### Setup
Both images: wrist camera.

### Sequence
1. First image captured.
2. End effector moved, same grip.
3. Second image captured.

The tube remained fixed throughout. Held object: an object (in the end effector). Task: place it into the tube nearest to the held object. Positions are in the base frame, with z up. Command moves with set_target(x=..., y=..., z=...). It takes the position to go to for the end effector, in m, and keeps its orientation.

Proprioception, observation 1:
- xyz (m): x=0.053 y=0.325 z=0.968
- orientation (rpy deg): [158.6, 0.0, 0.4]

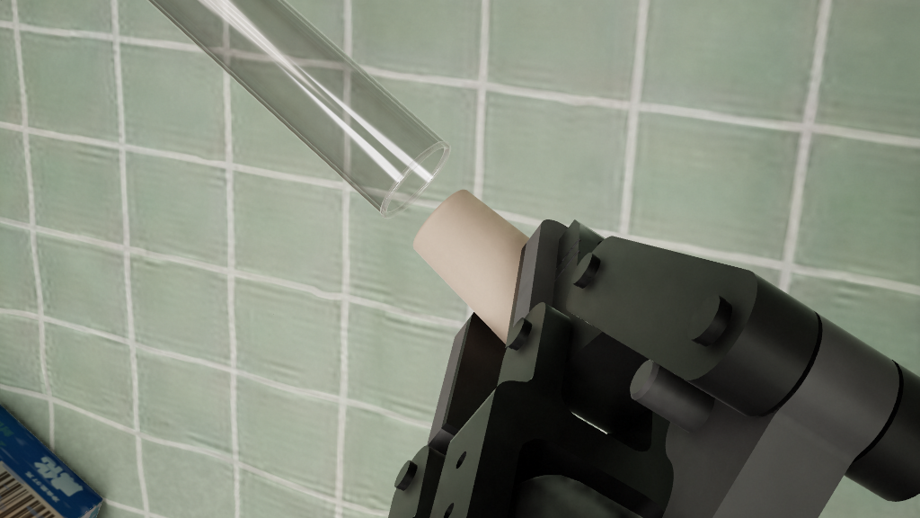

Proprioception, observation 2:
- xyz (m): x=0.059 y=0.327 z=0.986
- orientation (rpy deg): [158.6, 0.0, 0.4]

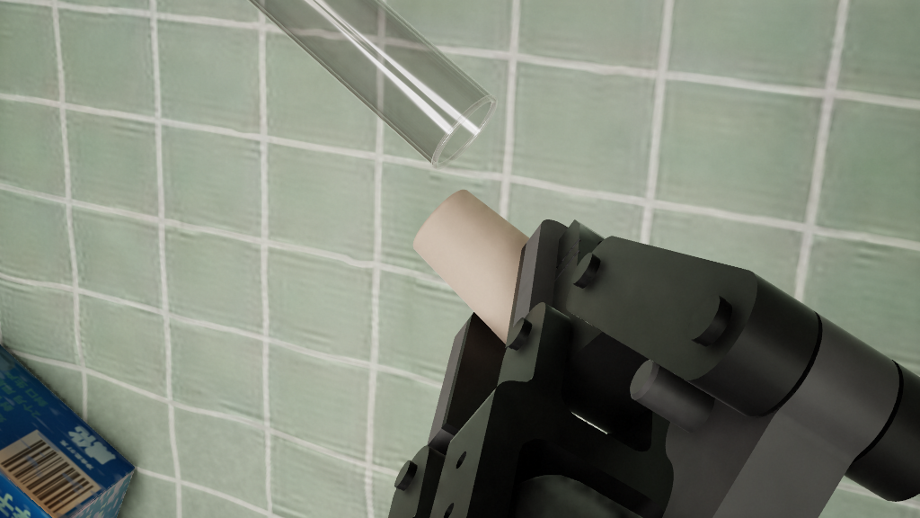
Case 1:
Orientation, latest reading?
[158.6, 0.0, 0.4]

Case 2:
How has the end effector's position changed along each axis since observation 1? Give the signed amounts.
x=0.006 y=0.002 z=0.018

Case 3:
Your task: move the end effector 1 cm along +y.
set_target(x=0.059, y=0.337, z=0.986)
